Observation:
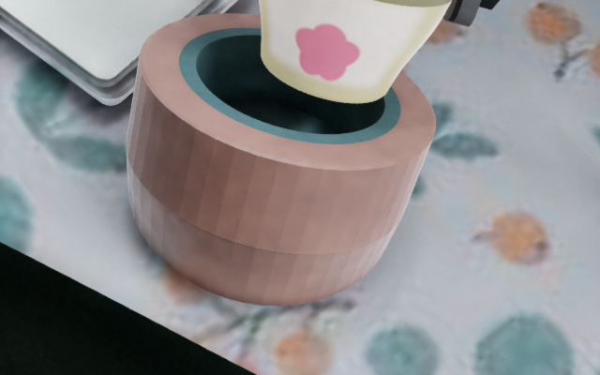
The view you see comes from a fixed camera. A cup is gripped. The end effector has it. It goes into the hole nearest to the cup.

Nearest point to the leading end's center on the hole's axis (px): (294, 72)
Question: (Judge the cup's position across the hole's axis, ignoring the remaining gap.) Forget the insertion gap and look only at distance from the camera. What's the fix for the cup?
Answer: Move it toward the camera.
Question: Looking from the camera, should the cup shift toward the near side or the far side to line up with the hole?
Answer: Near side
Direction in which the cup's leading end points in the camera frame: [-0.26, 0.82, 0.50]
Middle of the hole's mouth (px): (291, 80)
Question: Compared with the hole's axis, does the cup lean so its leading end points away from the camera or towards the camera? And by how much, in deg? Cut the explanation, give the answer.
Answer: 2.9 degrees towards
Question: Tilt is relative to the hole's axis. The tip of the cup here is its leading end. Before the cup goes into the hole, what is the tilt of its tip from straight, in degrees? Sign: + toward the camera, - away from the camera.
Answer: +2.9°
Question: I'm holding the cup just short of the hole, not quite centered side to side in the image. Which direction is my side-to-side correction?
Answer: Leftward.
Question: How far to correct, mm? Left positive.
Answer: 9 mm
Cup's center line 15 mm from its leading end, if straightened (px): (337, 27)
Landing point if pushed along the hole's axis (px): (321, 80)
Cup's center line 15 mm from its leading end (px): (338, 26)
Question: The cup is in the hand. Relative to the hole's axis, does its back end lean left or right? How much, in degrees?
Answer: 0.8 degrees right
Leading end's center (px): (324, 71)
